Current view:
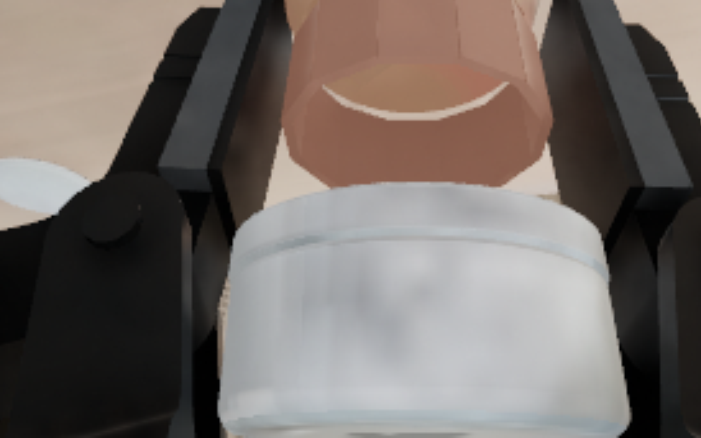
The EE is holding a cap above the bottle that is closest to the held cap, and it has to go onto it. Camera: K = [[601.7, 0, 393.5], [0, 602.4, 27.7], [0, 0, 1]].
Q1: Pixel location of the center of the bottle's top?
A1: [416, 141]
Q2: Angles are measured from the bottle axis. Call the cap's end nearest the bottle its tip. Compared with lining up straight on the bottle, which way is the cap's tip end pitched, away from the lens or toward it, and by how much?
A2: Toward the lens, 5.6°
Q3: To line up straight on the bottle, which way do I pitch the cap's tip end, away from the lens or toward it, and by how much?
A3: Away from the lens, 5.6°
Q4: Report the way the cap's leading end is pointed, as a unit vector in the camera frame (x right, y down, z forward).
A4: [0.01, -0.79, 0.61]
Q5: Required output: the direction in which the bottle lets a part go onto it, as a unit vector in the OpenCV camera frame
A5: [0.02, -0.73, 0.69]
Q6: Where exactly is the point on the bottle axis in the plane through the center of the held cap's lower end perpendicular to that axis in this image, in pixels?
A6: [417, 251]
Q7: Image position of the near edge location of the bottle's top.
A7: [415, 53]
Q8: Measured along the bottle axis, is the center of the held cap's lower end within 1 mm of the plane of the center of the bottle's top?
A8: No
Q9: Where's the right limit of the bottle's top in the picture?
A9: [552, 141]
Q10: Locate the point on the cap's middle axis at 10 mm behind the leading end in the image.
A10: [417, 351]
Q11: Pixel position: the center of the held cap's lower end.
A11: [416, 253]
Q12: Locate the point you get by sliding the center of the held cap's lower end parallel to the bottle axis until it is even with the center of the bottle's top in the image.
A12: [415, 143]
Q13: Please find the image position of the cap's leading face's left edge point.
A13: [238, 253]
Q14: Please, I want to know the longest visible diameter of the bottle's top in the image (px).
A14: 271
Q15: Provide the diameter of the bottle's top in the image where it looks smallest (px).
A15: 149
